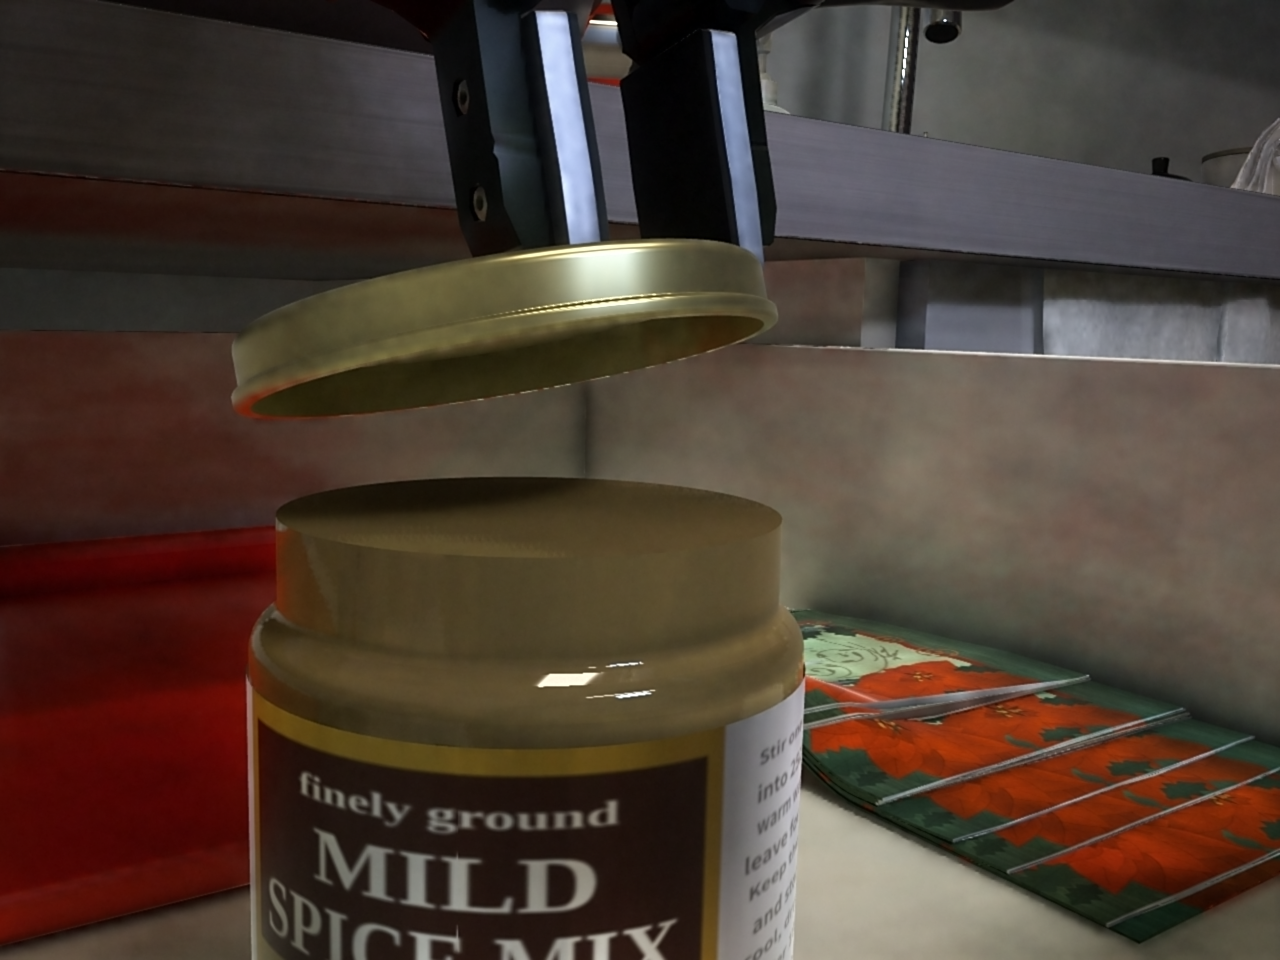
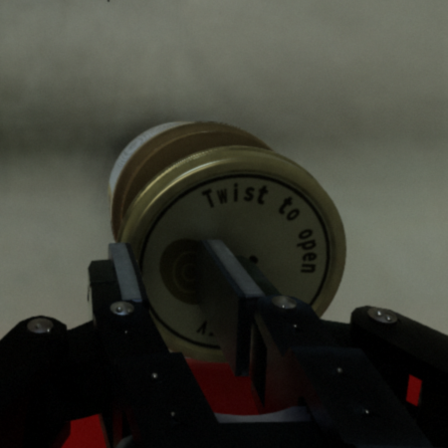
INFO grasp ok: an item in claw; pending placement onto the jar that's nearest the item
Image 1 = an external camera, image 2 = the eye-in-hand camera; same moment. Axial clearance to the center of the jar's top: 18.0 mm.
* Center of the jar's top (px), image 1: (533, 508)
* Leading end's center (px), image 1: (513, 371)
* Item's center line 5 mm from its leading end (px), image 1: (506, 335)
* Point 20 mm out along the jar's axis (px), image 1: (535, 358)
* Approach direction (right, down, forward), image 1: [-0.02, 0.99, 0.13]
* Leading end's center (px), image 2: (225, 253)
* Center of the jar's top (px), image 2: (214, 223)
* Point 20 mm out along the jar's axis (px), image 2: (227, 234)
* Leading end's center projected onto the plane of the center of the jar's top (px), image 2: (213, 241)
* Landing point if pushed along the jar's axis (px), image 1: (511, 502)
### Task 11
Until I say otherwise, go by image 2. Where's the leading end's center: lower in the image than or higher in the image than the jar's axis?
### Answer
Lower
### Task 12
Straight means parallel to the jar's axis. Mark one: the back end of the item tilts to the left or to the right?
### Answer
right
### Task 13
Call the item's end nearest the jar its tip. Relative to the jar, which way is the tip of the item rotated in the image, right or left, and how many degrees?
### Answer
Left, 5 degrees
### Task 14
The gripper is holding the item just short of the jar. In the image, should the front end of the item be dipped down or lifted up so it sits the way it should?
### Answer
down
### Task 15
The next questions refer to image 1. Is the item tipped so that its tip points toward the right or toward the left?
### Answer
Its tip points toward the right.
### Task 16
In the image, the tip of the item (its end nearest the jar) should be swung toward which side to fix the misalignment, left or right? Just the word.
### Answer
left
